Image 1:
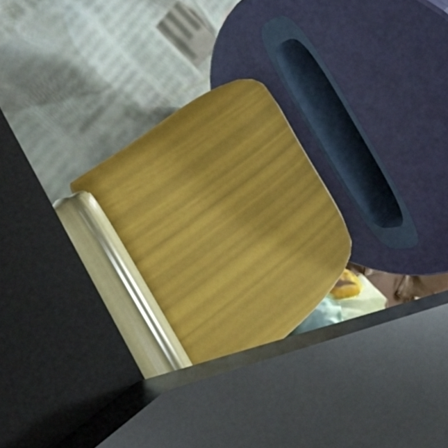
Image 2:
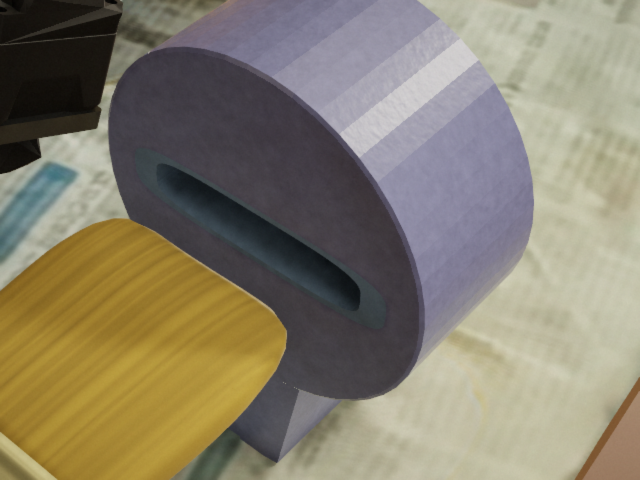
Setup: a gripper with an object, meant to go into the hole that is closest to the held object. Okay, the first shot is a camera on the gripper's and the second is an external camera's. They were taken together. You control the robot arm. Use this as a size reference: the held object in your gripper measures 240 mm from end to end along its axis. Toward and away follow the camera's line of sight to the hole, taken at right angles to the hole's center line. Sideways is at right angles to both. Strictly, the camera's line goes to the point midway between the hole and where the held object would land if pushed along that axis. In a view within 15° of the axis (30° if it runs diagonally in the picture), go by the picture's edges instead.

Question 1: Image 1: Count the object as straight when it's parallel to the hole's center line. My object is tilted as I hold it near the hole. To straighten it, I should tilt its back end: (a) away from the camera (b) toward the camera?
b
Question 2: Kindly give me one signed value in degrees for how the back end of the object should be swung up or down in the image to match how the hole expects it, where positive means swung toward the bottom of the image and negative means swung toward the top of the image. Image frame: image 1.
+3.2°
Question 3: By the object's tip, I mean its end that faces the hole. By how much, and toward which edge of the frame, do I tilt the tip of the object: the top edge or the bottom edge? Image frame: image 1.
3.2° toward the top edge
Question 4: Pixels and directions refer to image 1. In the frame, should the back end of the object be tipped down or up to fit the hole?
down
